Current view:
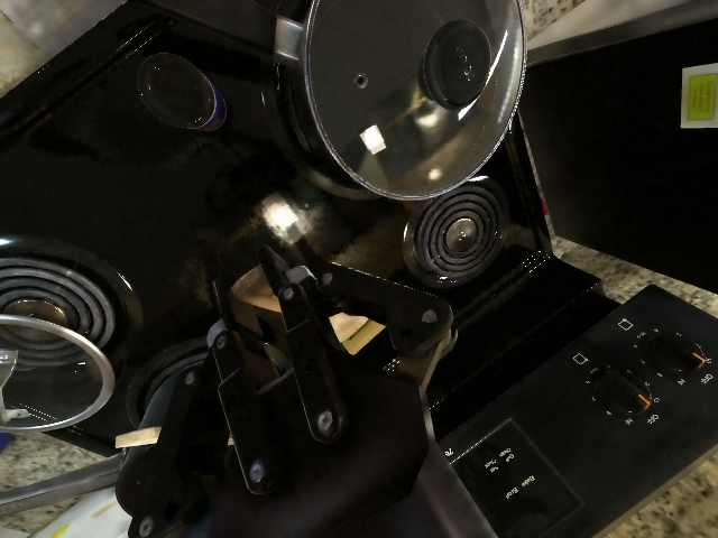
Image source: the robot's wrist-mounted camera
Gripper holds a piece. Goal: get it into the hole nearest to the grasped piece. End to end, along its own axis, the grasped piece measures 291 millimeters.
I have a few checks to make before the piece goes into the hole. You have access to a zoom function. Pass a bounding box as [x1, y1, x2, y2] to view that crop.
[290, 240, 410, 360]
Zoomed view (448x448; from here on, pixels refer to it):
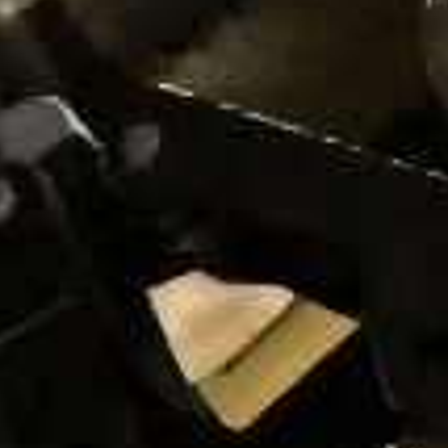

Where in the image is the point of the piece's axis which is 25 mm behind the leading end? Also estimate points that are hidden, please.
(236, 327)

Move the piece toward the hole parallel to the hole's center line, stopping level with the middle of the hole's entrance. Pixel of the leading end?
(256, 338)

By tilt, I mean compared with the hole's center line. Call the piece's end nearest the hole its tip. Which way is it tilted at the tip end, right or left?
left

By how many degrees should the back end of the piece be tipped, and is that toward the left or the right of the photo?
7.2°, toward the left.

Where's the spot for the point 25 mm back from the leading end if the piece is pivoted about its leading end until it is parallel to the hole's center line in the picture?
(227, 317)

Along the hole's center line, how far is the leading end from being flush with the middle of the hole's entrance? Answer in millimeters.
Hard to tell from this far: probably 0 to 45 mm. A closer look would help.

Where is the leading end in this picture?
(249, 333)

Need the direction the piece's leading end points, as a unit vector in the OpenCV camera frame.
[0.20, 0.29, 0.94]

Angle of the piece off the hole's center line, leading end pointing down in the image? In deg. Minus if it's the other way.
-8.7

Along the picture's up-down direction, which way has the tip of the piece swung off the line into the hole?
Upward

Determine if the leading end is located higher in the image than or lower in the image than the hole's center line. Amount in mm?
4.8 mm lower

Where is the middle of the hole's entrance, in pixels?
(262, 325)
